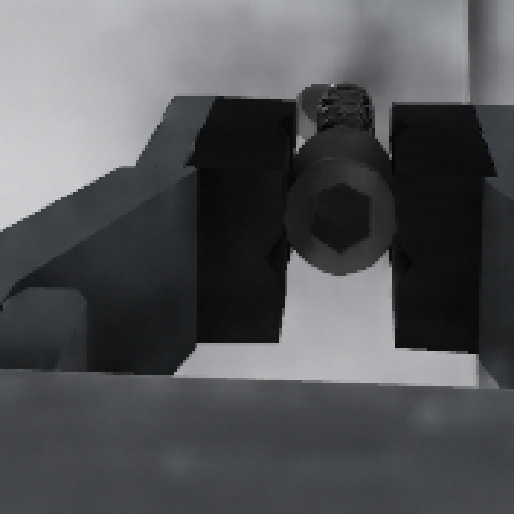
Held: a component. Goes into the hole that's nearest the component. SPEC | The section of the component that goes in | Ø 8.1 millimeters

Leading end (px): (346, 109)
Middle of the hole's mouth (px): (321, 114)
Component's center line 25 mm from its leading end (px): (341, 200)
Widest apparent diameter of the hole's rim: 61 px
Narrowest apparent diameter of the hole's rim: 57 px
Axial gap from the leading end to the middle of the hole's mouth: 2.9 mm
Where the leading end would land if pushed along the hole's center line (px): (347, 103)
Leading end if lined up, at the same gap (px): (319, 120)
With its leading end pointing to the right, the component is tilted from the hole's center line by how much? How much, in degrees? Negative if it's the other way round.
-4
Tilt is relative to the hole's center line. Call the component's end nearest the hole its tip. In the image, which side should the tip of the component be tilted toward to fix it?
Right
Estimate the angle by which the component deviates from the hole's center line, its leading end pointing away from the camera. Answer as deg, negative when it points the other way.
-6
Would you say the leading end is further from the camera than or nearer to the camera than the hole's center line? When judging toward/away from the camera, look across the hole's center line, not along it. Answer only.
Nearer
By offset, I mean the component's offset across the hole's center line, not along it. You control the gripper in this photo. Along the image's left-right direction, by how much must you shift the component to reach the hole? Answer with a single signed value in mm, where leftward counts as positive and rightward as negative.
+3.4 mm
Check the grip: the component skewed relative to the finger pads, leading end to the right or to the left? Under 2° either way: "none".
none
